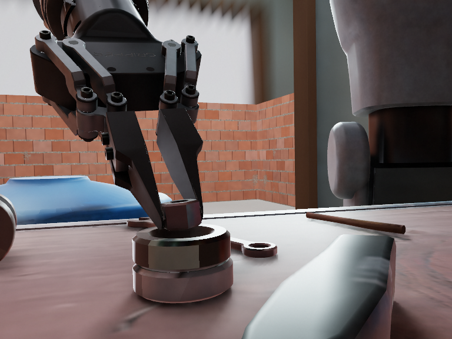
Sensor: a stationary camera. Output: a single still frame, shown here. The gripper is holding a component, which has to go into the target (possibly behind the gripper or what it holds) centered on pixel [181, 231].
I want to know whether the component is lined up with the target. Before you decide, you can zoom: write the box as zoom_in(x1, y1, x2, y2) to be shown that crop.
zoom_in(130, 150, 250, 270)
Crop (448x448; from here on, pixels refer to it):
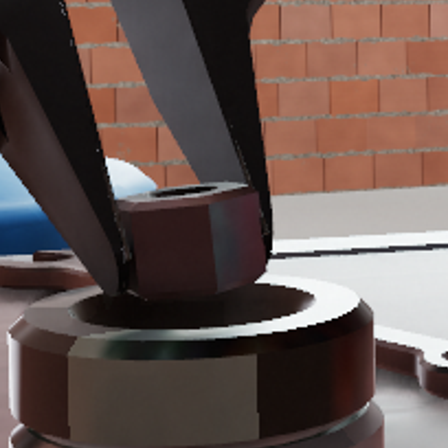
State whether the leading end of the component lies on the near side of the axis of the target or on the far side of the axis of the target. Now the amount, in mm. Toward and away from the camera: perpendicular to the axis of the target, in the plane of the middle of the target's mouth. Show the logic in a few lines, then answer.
Leading end at x=193, y=285, target at x=193, y=304
Gap along the axis ≈ 1.9 mm
Pushed straight in, it lands at x=193, y=304
Its miss has a component of 0.1 px to the far side
Scale that way ≈ 1.81 px/mm
Offset = 0.1 / 1.81 = 0.1 mm
So: 0.1 mm to the far side
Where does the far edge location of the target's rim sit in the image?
x=192, y=283
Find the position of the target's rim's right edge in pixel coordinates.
x=313, y=299
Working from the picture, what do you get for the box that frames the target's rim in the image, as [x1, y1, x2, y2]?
[70, 282, 313, 329]
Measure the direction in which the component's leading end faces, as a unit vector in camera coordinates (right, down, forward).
[0.11, 0.99, 0.03]
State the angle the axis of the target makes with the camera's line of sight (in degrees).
79
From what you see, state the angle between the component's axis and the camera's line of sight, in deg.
81
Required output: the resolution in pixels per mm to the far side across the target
1.8
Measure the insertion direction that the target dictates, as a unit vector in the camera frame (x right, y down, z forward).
[0.02, 1.00, 0.03]
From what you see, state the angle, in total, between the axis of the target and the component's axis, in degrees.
5
